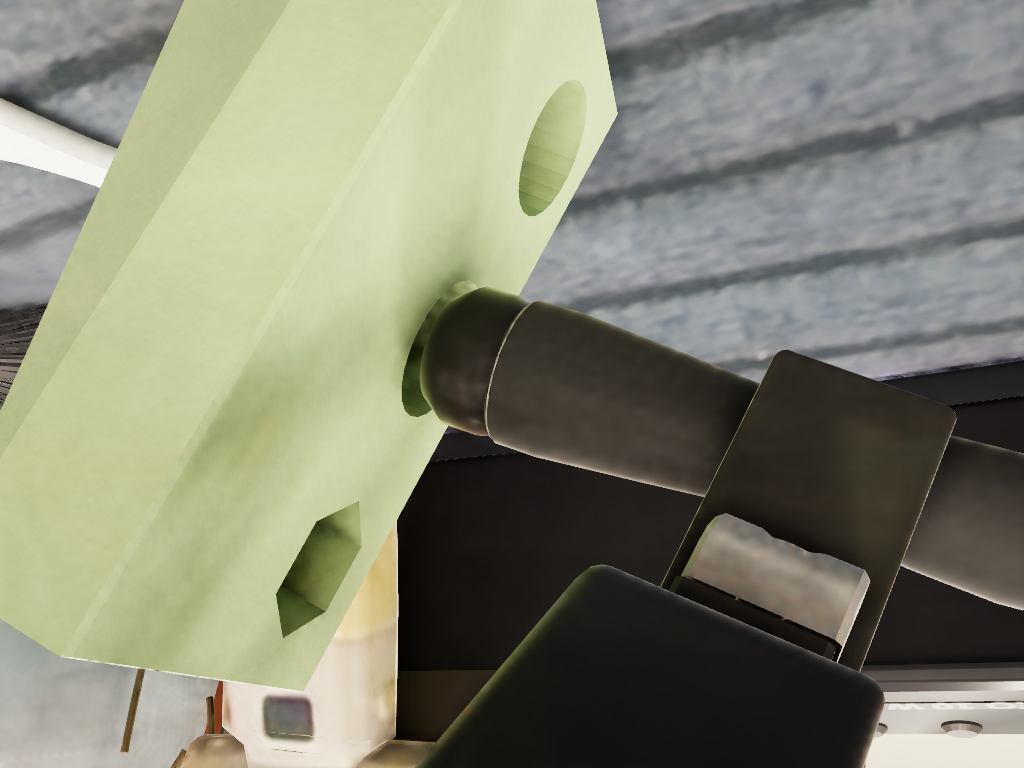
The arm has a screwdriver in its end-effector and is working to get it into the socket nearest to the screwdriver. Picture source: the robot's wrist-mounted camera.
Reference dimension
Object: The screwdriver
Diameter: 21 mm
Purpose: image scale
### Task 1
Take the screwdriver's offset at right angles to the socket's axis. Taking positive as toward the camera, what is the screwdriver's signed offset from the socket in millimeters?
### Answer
+6.4 mm

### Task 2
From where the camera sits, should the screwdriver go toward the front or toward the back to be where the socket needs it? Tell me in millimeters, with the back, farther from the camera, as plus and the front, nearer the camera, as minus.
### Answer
+6.4 mm

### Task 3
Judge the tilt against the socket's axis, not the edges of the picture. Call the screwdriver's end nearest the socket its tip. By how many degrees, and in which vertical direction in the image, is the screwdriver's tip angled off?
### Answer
6° down

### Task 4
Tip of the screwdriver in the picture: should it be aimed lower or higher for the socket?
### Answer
higher

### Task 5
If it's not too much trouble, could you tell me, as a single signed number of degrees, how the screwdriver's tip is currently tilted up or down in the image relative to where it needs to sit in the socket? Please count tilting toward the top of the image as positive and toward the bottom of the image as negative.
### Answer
-6°
